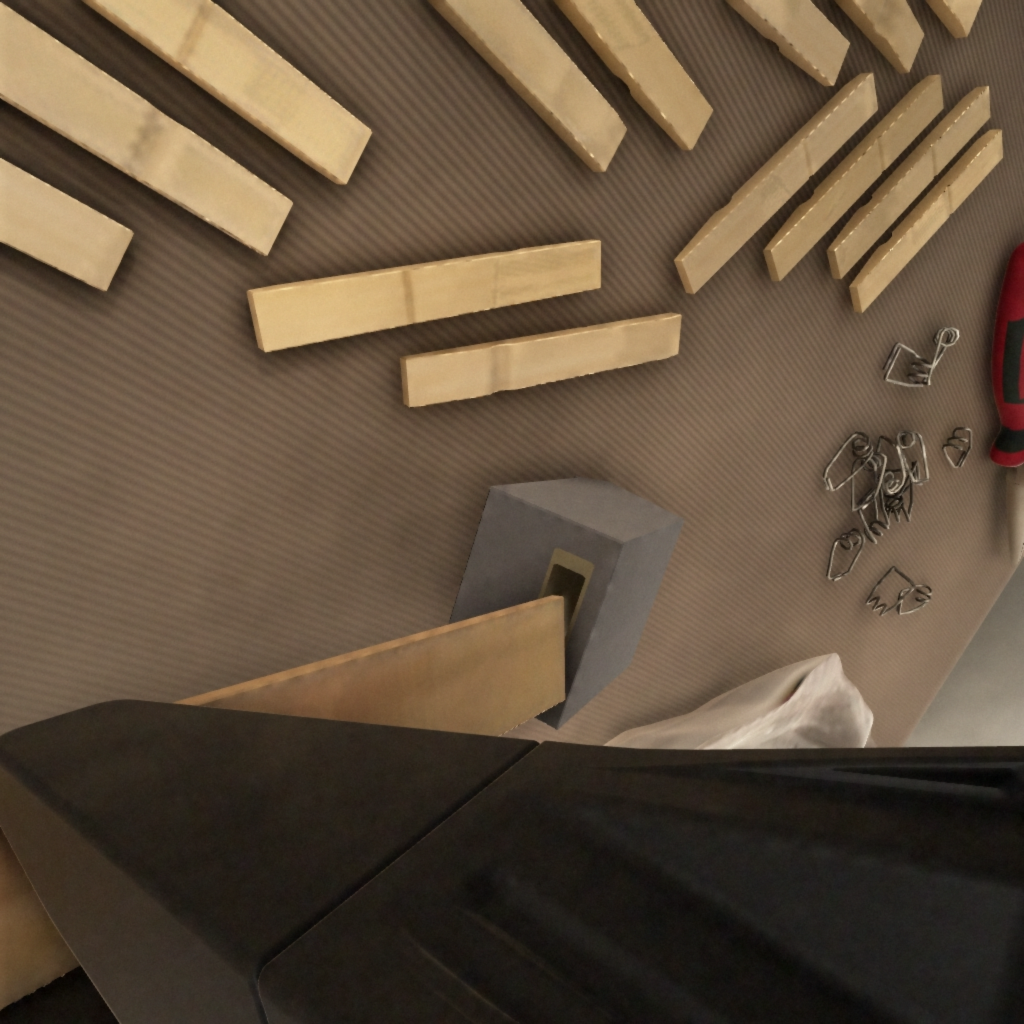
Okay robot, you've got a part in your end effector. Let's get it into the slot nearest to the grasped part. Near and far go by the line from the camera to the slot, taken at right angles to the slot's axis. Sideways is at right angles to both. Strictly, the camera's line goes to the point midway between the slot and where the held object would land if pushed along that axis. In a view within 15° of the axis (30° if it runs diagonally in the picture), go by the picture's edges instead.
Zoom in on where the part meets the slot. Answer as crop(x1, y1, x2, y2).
crop(360, 520, 670, 830)
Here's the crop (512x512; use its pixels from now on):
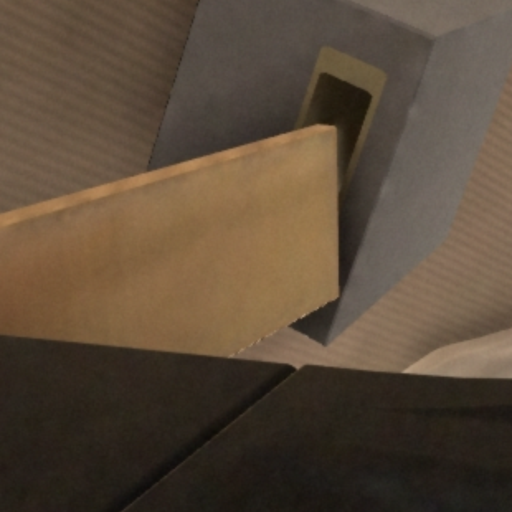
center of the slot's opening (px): (315, 175)
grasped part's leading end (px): (327, 211)
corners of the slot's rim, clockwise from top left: (321, 70), (373, 93), (309, 278), (260, 252)
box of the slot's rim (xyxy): [260, 70, 373, 278]
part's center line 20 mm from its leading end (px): (226, 252)
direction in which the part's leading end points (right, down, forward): [0.53, -0.04, 0.84]
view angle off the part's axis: 31°
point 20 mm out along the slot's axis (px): (234, 219)
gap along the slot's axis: 3.5 mm
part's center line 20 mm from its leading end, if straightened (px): (245, 263)
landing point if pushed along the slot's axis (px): (339, 203)
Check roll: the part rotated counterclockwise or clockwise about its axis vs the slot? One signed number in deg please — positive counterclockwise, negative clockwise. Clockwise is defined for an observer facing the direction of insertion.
21
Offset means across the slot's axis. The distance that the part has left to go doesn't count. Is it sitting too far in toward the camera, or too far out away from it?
Too far in toward the camera
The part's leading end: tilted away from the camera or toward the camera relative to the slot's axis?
toward
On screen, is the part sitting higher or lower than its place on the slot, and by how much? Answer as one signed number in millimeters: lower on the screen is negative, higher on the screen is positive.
-4.1 mm
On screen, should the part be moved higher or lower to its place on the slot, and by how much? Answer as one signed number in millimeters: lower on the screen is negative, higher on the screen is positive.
+4.1 mm
